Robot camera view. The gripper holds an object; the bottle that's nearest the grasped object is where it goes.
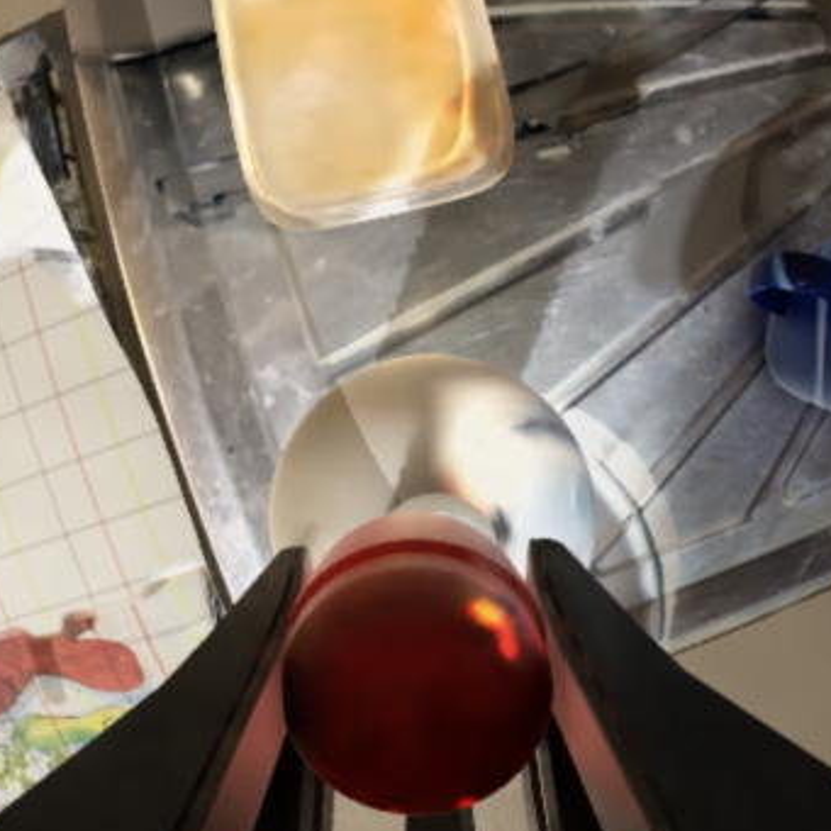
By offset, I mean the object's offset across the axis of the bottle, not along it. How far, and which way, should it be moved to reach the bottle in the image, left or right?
3.3 mm right

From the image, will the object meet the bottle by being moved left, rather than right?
No

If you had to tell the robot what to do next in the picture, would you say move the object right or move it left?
I'd say move it right.

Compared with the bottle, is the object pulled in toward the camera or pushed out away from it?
Pulled in

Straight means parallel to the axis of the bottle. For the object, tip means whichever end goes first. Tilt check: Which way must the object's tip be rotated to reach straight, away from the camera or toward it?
The tip must be rotated 4.1° toward the camera.
